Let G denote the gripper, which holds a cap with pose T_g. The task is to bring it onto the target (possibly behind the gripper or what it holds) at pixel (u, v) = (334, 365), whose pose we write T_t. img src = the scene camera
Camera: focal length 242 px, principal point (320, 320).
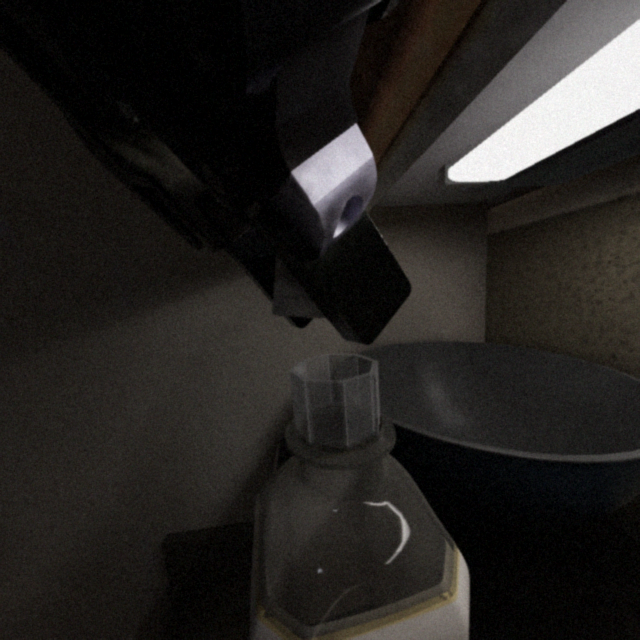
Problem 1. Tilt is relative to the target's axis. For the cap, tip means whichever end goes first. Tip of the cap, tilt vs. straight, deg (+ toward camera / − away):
3.5°
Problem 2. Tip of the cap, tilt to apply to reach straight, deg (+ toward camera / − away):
-3.5°
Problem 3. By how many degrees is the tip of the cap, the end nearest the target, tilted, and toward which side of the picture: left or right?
5.4° to the left
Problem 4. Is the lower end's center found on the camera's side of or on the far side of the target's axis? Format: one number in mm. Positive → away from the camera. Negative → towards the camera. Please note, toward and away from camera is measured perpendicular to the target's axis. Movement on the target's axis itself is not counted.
5.8
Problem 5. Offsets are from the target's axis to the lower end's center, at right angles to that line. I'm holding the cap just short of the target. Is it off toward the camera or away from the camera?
It's off away from the camera.
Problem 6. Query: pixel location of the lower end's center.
(323, 315)
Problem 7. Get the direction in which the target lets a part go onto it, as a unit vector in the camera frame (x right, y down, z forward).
[0.07, 0.99, 0.14]
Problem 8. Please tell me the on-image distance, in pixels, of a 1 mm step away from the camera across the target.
1.1
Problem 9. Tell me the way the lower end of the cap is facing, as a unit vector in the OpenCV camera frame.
[-0.03, 1.00, 0.08]
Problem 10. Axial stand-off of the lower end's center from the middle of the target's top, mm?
14.5 mm
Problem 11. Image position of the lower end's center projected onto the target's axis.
(331, 317)
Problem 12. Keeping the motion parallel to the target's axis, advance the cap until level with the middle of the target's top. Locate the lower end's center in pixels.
(326, 359)
